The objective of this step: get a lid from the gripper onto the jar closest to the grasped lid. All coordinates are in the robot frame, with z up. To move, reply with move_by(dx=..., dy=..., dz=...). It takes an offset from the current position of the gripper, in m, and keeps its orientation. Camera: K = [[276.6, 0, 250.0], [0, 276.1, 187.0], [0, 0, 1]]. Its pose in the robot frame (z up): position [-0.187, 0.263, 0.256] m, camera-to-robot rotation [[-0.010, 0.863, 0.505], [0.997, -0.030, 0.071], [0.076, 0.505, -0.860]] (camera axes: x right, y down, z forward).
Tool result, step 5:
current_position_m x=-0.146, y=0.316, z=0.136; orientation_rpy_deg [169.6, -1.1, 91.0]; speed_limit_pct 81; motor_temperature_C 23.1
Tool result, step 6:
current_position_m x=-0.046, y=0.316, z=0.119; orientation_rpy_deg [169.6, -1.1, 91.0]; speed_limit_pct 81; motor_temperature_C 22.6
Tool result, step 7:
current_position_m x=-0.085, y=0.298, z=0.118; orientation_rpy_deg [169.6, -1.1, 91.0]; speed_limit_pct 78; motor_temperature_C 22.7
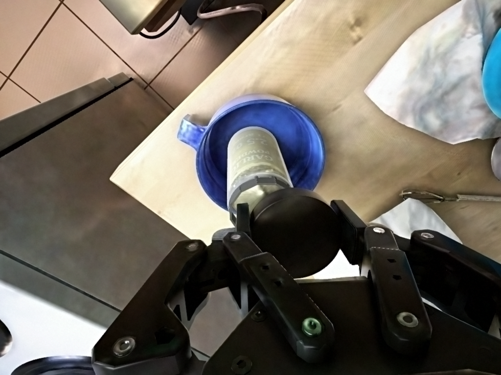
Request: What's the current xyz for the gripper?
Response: x=-0.085, y=0.298, z=0.118
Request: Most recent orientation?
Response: [169.6, -1.1, 91.0]
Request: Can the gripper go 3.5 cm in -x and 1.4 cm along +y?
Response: move_by(dx=-0.035, dy=0.014, dz=0.000)
